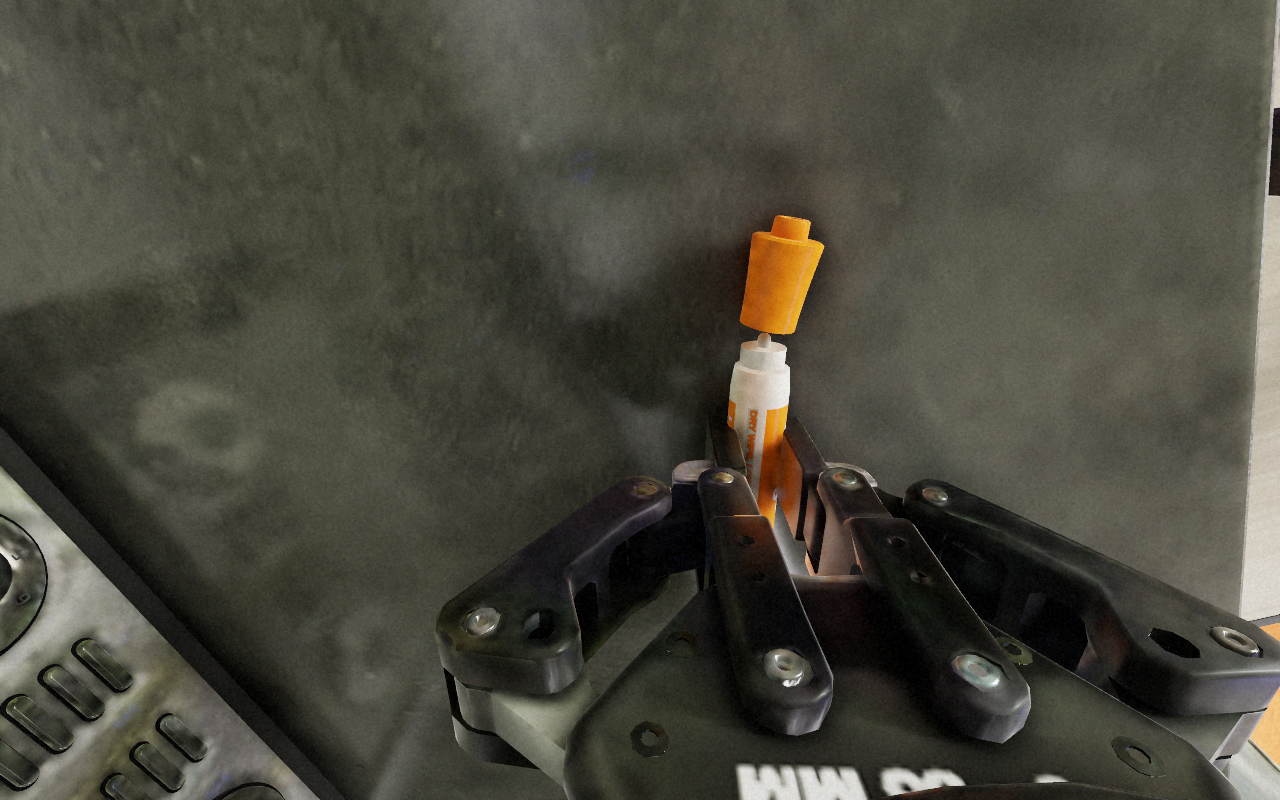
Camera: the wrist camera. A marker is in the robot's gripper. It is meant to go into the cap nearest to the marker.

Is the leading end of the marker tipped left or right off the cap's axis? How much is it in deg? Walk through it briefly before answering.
Leading end at [765, 332]
30 mm back along its center line: [755, 429]
If it were straight, that would be at [741, 426]
The difference has a component of 13.8 px right
At about 3.36 px/mm, that's 13.8 / 3.36 = 4.1 mm
Its back end leans asin(4.1 / 30) = 8° that way, so its leading end points left
=> left, 8 deg
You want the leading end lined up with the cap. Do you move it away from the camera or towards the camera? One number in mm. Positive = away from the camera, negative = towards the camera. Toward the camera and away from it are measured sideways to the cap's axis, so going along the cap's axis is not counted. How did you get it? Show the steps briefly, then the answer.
Leading end at [765, 332], cap at [767, 325]
Gap along the axis ≈ 2.2 mm
Pushed straight in, it lands at [766, 325]
Its miss has a component of 0.0 px towards the camera
Scale that way ≈ 0.86 px/mm
Offset = 0.0 / 0.86 = 0.0 mm
=> 0.0
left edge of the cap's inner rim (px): [742, 320]
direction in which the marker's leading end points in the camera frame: [0.01, -0.93, -0.37]
